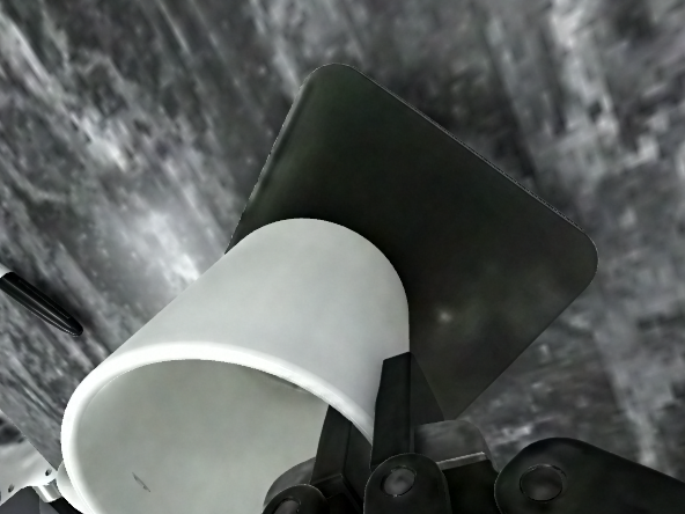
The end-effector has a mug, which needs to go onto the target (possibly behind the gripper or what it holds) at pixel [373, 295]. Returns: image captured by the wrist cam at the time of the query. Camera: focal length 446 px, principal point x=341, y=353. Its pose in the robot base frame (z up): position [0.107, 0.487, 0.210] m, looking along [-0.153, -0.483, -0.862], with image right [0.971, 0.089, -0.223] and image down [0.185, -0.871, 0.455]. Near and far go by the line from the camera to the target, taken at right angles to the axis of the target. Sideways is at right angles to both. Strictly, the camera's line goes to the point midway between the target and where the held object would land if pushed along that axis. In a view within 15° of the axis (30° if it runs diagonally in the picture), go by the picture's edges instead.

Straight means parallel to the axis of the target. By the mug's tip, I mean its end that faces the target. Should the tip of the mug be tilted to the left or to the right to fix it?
The tip should be tilted to the right.
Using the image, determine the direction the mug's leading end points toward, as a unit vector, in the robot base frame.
[-0.09, 0.05, -0.99]
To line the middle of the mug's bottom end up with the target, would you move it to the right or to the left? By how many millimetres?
right, 18.2 mm
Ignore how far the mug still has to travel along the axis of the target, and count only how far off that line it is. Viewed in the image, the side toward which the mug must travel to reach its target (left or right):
Right
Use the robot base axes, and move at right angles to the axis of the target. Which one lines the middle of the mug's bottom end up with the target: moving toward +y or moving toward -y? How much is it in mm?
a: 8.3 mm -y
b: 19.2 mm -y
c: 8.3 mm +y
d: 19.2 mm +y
c
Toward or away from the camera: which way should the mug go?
Toward the camera
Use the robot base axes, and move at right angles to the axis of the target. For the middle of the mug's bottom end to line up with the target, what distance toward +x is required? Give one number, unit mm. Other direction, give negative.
23.5
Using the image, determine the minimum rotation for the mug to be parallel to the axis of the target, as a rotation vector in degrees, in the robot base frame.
[-3, -5, 0]
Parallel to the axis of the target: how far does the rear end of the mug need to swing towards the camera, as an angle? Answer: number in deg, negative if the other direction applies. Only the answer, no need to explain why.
0
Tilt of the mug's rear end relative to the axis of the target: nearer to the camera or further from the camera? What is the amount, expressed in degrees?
0 degrees
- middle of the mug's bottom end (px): x=311, y=314
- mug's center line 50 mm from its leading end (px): x=280, y=384
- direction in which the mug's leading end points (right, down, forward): [0.13, -0.51, 0.85]
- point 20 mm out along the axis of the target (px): x=365, y=314
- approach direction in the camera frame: [0.22, -0.46, 0.86]
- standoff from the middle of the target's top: 11.2 mm
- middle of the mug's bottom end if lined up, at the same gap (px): x=369, y=305
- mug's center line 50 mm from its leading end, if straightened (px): x=266, y=375
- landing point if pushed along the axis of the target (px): x=318, y=305
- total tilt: 6 degrees
